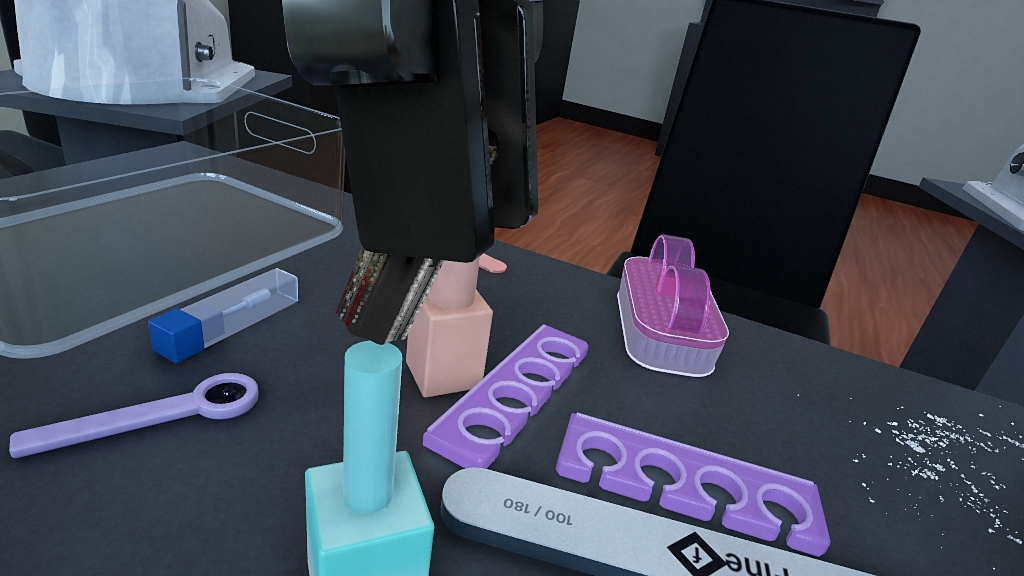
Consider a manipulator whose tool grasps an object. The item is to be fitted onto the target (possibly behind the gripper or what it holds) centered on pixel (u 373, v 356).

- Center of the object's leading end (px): (374,316)
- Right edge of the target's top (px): (402,356)
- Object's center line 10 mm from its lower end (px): (390,280)
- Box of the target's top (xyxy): [344, 340, 402, 373]
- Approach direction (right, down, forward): [-0.14, 0.87, 0.47]
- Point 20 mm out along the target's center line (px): (377,272)
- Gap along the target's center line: 10 mm
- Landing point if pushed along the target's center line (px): (372,357)
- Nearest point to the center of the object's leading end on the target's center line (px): (375,315)
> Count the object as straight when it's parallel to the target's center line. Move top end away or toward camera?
away
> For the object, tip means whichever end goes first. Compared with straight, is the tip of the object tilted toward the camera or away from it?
The tip is tilted 10° away from the camera.
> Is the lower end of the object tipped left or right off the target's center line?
Left
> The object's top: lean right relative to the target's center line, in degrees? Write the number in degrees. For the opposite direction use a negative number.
16
